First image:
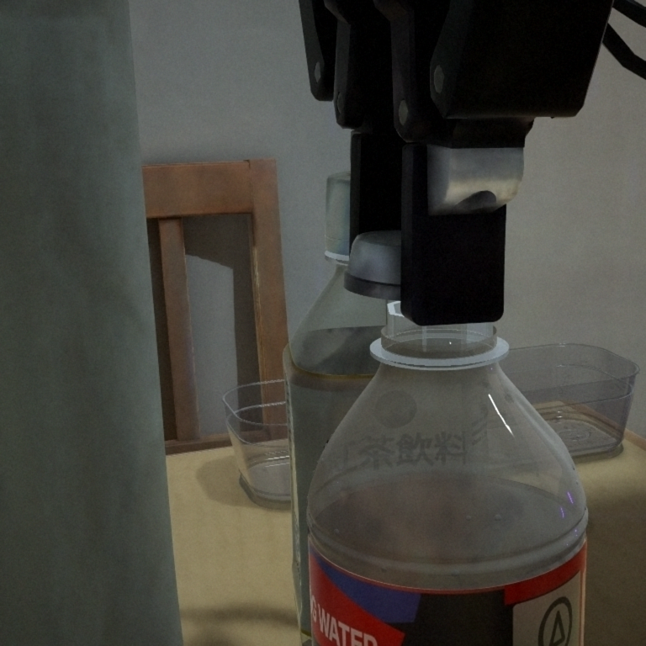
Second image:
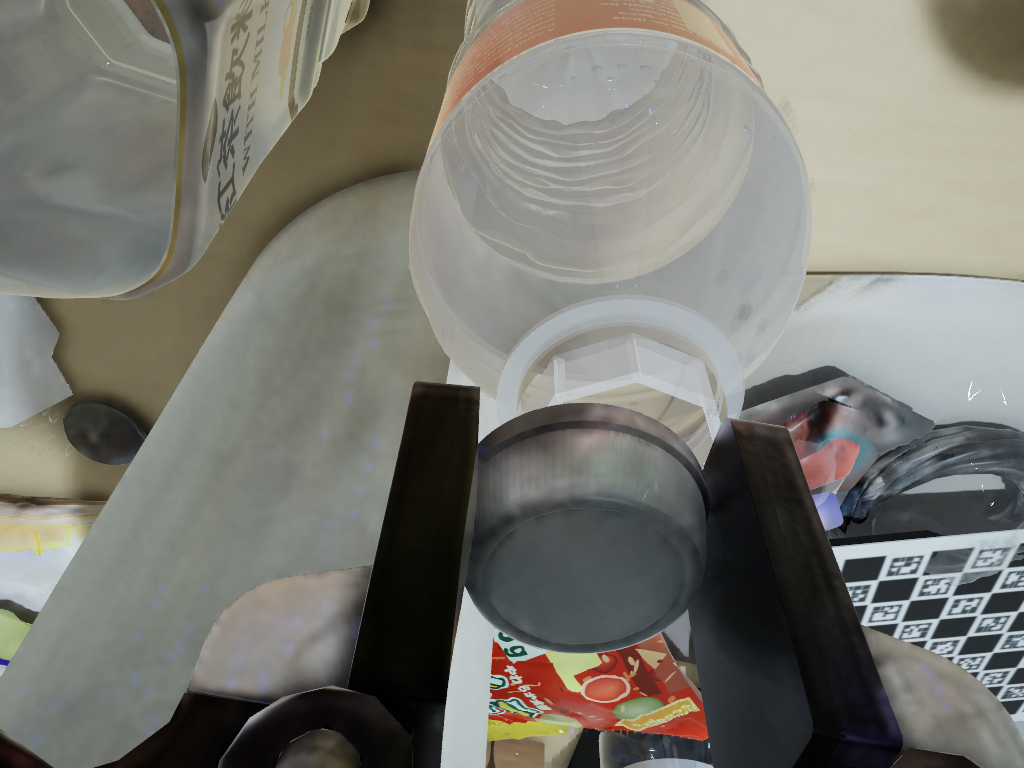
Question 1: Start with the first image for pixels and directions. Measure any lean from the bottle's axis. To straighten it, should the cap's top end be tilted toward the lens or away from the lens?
Toward the lens, 2 degrees.
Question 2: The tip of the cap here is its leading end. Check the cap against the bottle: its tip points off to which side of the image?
Left
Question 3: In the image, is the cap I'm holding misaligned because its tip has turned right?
No
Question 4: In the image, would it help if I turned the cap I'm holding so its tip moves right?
Yes
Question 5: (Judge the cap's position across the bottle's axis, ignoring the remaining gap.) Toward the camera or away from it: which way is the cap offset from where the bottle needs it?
Away
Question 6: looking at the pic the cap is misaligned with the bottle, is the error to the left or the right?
to the left
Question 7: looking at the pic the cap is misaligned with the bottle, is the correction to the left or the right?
to the right
